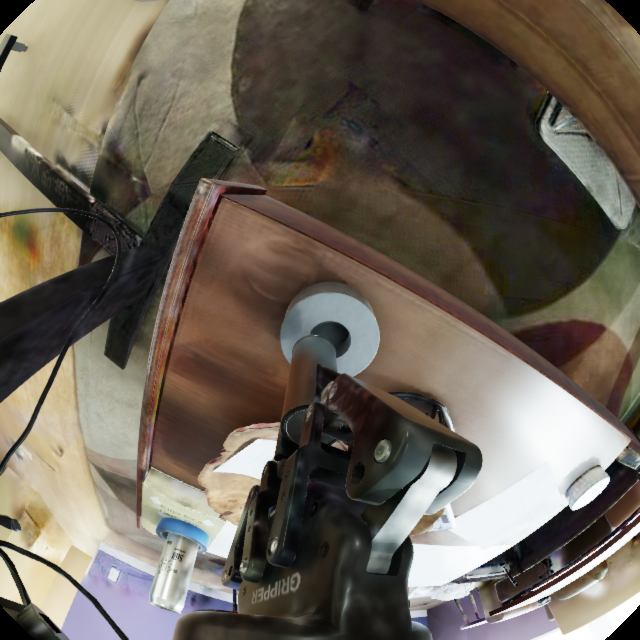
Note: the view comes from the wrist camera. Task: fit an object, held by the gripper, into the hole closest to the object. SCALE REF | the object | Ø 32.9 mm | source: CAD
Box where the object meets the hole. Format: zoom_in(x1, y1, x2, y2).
zoom_in(270, 300, 380, 410)
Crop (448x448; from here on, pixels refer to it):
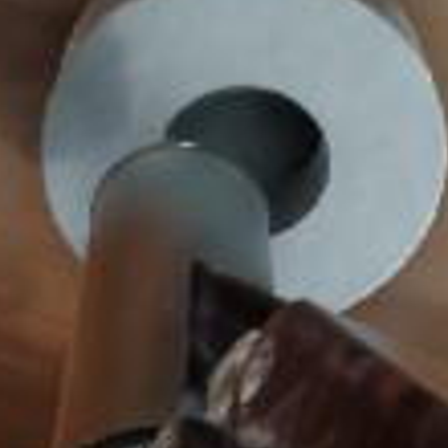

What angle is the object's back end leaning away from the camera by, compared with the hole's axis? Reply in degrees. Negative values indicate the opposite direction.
-1

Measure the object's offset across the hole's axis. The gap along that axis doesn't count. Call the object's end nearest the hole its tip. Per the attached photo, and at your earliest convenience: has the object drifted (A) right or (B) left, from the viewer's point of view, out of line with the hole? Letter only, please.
B

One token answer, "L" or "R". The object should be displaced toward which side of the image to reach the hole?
R

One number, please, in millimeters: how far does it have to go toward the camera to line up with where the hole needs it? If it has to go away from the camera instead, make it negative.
+3.3 mm

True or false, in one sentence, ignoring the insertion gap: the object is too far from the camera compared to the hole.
True, it is too far from the camera.
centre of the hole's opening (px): (243, 166)
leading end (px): (180, 221)
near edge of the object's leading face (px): (183, 139)
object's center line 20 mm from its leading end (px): (177, 278)
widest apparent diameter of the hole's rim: 174 px
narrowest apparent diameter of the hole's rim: 154 px
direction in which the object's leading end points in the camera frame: [0.00, -0.38, 0.93]
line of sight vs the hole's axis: 27°
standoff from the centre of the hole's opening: 16.6 mm
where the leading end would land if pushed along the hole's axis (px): (184, 178)
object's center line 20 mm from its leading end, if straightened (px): (174, 280)
